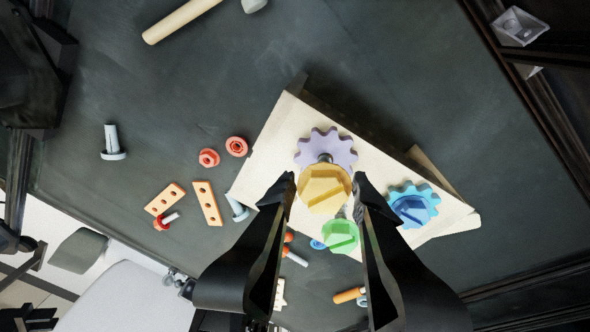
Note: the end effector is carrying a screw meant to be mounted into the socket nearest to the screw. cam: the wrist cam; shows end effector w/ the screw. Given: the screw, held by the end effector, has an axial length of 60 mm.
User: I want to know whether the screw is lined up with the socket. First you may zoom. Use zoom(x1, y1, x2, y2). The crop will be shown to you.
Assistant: zoom(270, 120, 370, 220)
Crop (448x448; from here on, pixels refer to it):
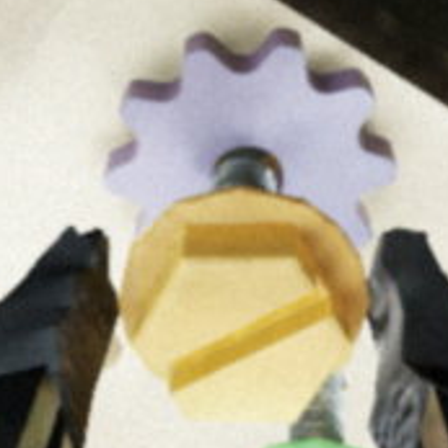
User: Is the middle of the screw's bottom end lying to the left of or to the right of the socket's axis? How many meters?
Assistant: 0.0003 m left
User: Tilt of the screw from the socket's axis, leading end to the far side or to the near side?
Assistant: Far side
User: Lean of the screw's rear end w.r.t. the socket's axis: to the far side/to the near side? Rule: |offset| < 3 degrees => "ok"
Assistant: Near side
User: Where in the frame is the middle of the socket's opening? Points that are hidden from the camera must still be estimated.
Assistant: [247, 178]
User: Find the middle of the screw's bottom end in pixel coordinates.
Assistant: [245, 184]
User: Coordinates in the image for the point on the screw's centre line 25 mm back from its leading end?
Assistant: [244, 238]
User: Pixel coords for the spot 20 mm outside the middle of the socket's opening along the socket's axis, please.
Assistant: [248, 237]
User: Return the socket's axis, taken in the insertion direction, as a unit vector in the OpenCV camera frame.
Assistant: [0.11, -0.52, 0.85]
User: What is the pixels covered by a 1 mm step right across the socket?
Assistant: 5.4
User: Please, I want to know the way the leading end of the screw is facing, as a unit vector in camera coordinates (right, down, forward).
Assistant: [0.14, -0.37, 0.92]
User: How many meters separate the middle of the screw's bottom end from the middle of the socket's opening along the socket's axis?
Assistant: 0.0023 m
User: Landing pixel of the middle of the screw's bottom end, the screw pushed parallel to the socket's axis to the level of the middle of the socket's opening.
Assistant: [245, 178]
